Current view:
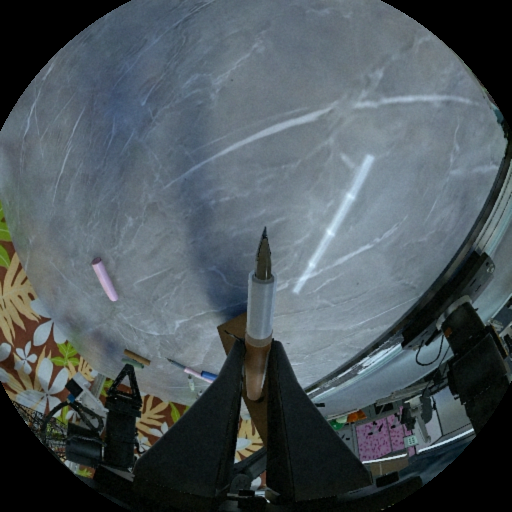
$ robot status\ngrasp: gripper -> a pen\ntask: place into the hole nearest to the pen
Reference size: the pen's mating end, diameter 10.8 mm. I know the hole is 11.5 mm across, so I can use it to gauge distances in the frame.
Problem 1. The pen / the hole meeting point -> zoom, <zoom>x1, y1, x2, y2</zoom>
<zoom>200, 360, 300, 460</zoom>
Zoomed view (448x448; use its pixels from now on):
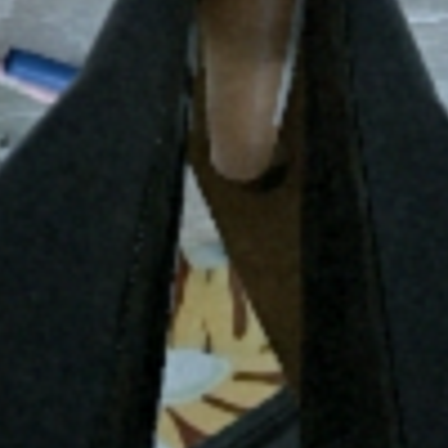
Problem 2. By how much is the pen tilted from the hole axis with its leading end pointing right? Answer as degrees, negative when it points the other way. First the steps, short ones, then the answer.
Leading end at [240, 158]
50 mm back along its center line: [253, 21]
If it were straight, that would be at [112, 60]
The difference has a component of 130.6 px right
At about 7.76 px/mm, that's 130.6 / 7.76 = 16.8 mm
Its back end leans asin(16.8 / 50) = 20° that way, so its leading end points left
So: -20
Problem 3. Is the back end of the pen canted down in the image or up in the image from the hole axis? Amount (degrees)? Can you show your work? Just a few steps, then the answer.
Leading end at [240, 158]
50 mm back along its center line: [253, 21]
If it were straight, that would be at [112, 60]
The difference has a component of 37.3 px up in the image
At about 7.27 px/mm, that's 37.3 / 7.27 = 5.1 mm
Its back end leans asin(5.1 / 50) = 6° that way, so its leading end points down in the image
So: 6° up
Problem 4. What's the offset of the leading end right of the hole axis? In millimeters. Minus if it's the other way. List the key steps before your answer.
Leading end at [240, 158], hole at [257, 165]
Gap along the axis ≈ 8.7 mm
Pushed straight in, it lands at [256, 169]
Its miss has a component of 1.1 px left
Scale that way ≈ 5.56 px/mm
Offset = 1.1 / 5.56 = 0.2 mm
So: -0.2
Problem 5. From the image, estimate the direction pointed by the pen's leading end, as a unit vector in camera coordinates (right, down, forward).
[-0.04, 0.87, 0.48]
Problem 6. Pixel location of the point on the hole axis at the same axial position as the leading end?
[241, 153]
